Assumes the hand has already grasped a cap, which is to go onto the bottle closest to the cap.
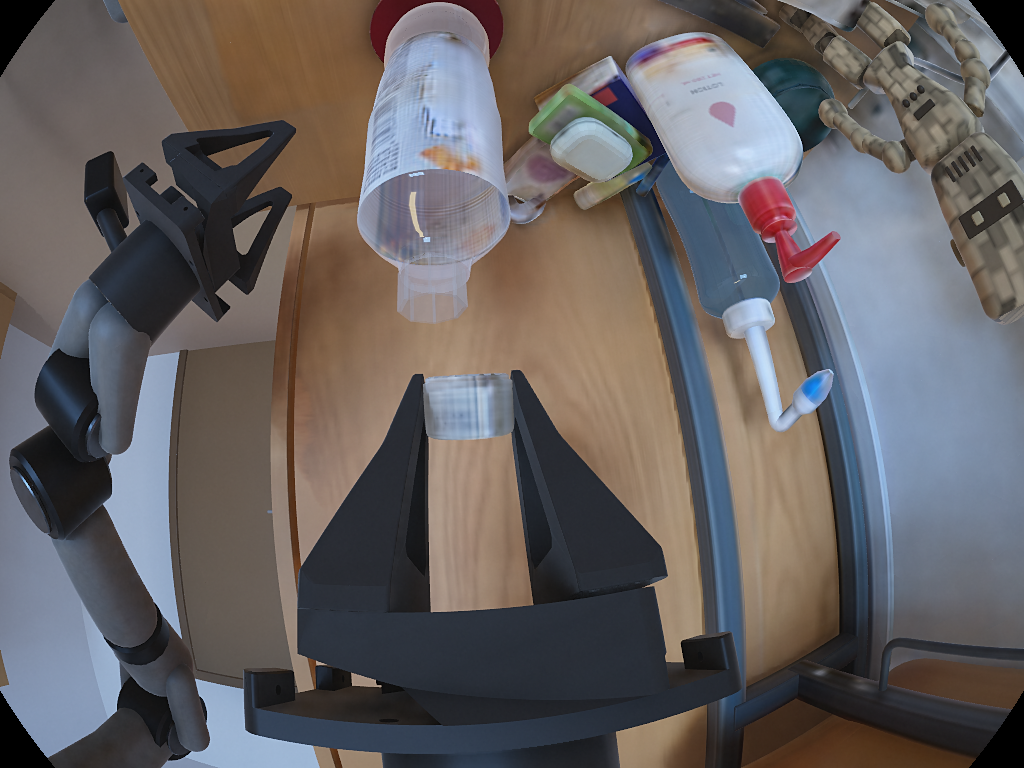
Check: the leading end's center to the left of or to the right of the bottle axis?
Right

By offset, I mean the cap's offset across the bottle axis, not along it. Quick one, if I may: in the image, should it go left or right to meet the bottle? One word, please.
left

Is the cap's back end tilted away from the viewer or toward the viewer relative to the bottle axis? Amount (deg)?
Away, 16°

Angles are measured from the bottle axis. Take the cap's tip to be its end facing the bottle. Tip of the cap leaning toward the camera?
Yes

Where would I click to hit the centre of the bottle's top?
(432, 309)

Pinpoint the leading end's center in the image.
(466, 375)

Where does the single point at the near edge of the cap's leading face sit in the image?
(468, 374)

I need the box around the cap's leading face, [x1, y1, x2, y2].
[425, 372, 508, 377]

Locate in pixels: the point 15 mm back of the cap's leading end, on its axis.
(469, 421)

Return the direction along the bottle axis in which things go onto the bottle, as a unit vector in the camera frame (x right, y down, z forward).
[-0.10, -0.95, 0.28]

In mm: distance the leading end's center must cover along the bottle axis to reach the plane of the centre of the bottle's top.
24.0 mm

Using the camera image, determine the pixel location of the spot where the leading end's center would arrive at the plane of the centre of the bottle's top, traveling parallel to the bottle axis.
(462, 309)
